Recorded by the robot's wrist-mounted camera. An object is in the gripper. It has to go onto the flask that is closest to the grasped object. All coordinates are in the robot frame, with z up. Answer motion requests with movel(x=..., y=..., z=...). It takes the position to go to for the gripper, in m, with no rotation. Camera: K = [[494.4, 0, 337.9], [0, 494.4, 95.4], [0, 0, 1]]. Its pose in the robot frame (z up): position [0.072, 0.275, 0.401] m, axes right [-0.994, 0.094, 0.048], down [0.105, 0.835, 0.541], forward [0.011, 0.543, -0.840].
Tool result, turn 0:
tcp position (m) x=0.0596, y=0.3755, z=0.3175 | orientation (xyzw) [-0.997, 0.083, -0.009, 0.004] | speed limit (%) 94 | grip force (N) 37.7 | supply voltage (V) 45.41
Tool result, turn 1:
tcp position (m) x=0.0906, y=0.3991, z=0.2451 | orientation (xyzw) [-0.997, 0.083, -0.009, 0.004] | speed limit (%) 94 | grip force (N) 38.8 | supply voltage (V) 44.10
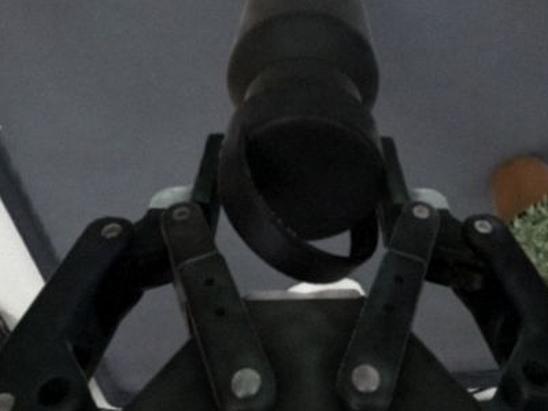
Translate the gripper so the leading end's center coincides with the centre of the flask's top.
movel(x=0.0914, y=0.4025, z=0.2318)

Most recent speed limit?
94%

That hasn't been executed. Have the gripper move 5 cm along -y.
movel(x=0.0906, y=0.3491, z=0.2451)
